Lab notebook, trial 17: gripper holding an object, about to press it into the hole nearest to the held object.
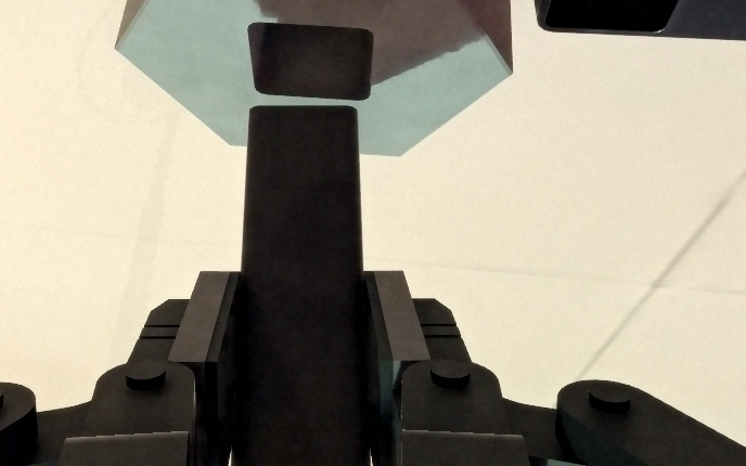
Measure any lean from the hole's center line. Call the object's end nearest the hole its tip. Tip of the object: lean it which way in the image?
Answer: Right

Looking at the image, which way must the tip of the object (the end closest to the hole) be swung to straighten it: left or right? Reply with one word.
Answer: right

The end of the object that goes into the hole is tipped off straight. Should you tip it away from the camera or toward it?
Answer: toward

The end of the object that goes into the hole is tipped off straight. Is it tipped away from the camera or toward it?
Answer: away

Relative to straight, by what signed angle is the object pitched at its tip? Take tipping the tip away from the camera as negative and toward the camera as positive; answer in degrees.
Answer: -4°
